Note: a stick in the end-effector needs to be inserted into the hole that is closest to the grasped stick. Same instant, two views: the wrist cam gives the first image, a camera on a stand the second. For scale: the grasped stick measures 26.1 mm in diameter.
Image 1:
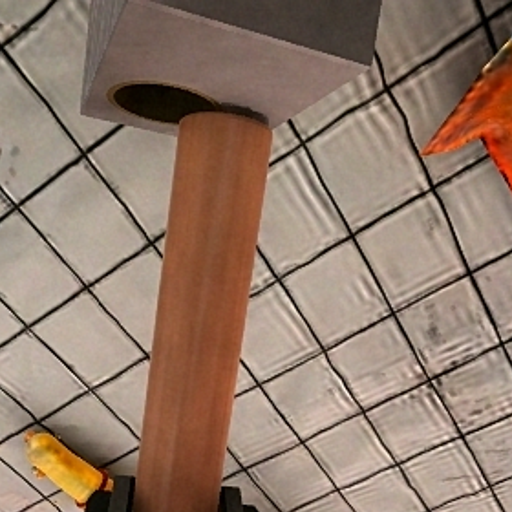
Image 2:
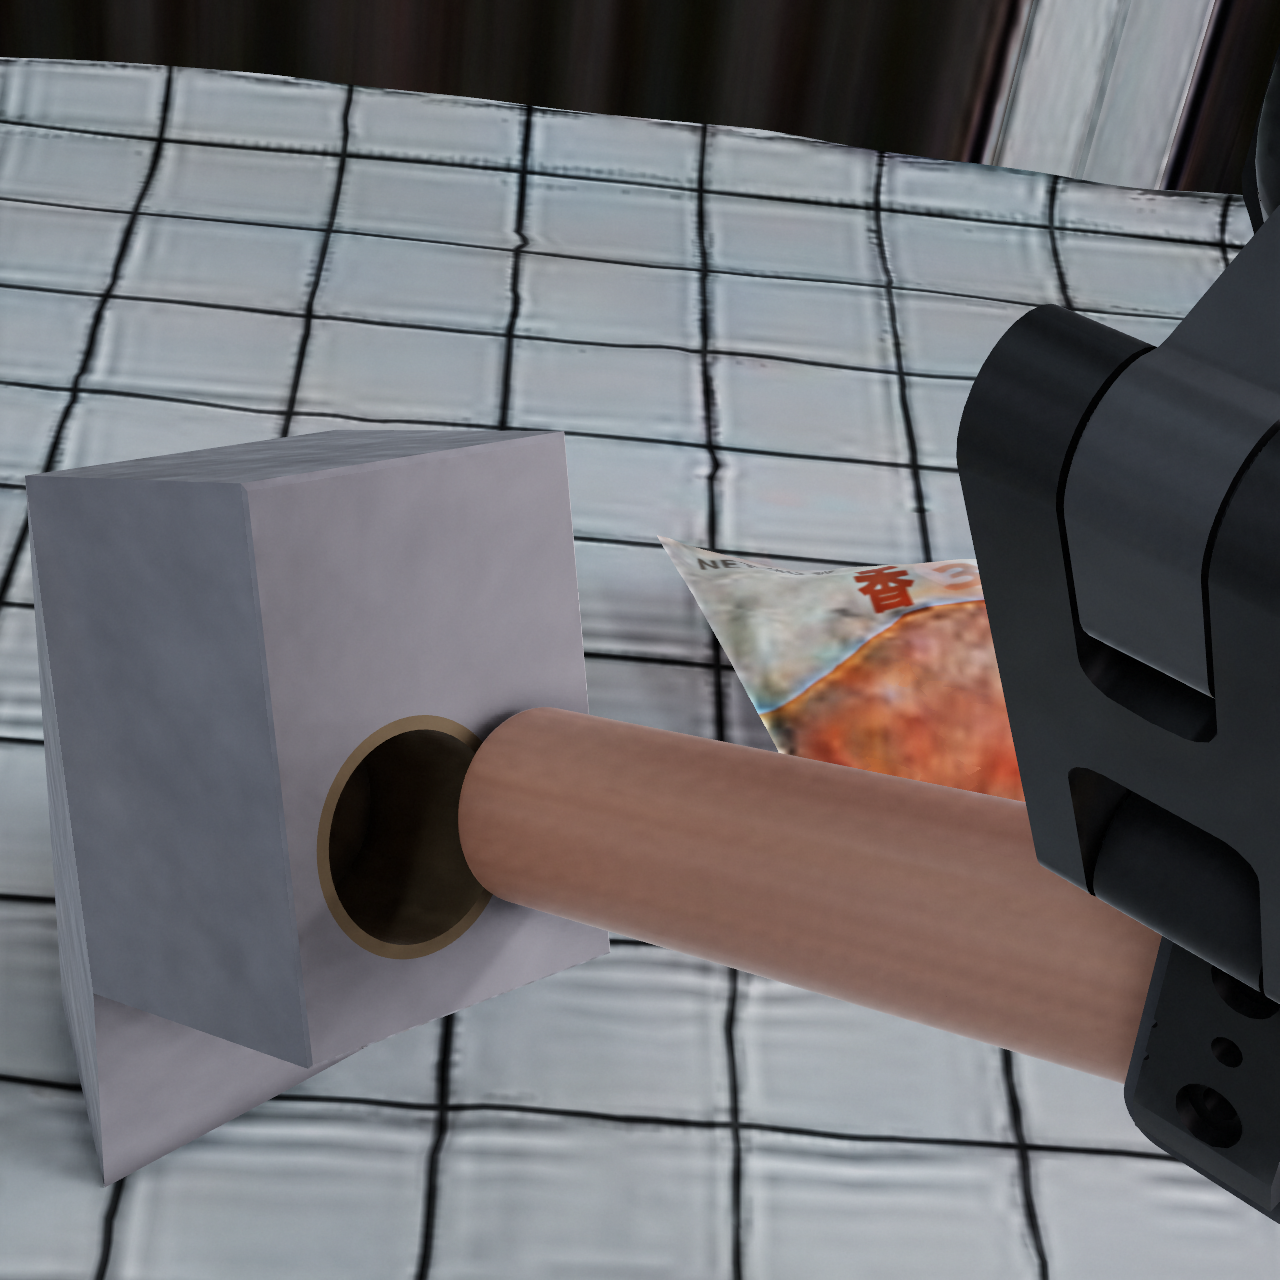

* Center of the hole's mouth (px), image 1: (165, 105)
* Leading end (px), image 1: (226, 125)
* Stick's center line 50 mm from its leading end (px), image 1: (202, 307)
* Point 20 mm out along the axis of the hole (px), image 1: (156, 182)
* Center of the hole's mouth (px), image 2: (417, 837)
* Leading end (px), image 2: (528, 803)
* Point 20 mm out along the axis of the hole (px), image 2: (520, 859)
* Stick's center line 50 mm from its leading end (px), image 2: (816, 875)
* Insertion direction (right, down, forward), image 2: [-0.70, -0.07, 0.71]
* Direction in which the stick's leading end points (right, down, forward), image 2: [-0.70, -0.11, 0.70]
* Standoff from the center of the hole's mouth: 1.5 mm
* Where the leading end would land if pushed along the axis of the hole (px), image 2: (521, 802)
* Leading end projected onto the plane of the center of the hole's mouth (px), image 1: (227, 120)
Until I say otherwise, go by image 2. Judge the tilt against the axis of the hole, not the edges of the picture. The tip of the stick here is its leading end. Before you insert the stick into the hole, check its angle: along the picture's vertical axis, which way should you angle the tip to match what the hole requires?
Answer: Down
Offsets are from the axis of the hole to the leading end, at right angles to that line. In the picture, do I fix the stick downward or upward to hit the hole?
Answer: Fix it downward in the picture.
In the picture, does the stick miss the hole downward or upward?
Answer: It misses upward in the picture.
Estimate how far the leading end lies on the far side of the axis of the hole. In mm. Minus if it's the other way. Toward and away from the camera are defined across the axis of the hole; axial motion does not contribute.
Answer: 16.2
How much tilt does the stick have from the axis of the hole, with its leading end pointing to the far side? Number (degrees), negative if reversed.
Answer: -1
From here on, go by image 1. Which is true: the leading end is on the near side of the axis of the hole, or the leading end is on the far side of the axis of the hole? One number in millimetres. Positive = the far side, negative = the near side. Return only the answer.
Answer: 4.4
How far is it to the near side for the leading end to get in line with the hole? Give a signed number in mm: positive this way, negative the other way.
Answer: 4.4
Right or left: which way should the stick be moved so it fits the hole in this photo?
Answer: left
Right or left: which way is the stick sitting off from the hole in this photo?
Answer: right
